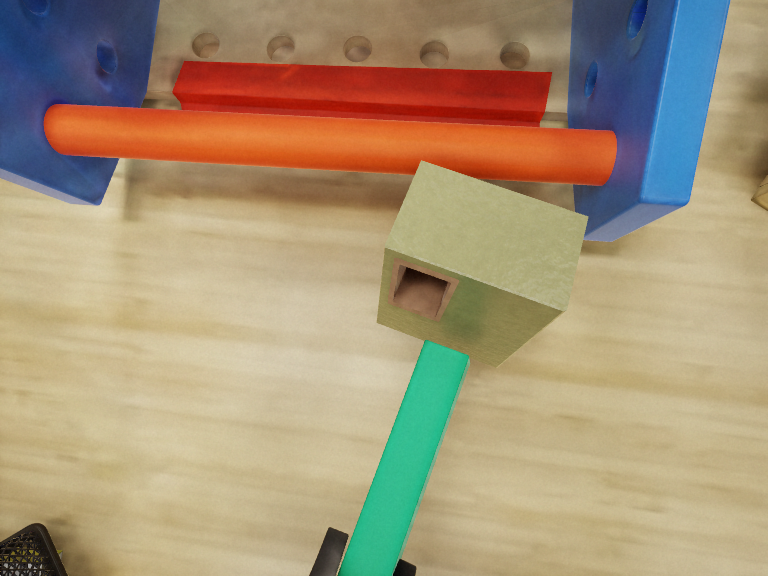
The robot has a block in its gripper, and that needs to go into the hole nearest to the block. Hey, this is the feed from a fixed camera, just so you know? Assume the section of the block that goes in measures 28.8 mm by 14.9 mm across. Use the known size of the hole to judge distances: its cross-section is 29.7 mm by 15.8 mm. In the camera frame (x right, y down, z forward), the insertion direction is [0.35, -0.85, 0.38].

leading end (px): (449,351)
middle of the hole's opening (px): (419,293)
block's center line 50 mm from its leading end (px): (397,494)
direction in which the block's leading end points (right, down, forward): [0.36, -0.92, 0.15]
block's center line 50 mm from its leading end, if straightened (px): (400,500)
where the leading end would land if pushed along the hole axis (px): (456,330)

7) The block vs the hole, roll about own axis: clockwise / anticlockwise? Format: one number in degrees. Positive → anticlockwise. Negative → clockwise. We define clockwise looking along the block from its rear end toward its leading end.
10

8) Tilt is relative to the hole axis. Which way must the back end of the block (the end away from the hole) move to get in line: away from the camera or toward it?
Toward it

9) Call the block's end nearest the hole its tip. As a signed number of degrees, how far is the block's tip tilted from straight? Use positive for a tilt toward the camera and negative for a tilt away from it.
+14°

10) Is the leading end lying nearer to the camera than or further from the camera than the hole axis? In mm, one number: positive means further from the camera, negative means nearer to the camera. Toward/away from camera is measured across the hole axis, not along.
20.0

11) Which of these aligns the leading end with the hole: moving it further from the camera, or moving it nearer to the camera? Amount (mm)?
nearer, 20.0 mm

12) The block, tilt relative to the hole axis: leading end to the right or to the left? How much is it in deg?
right, 1°

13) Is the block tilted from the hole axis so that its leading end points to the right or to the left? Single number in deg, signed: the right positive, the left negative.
1

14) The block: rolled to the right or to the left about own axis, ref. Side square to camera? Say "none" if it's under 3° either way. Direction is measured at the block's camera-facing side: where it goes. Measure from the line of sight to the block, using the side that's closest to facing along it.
left
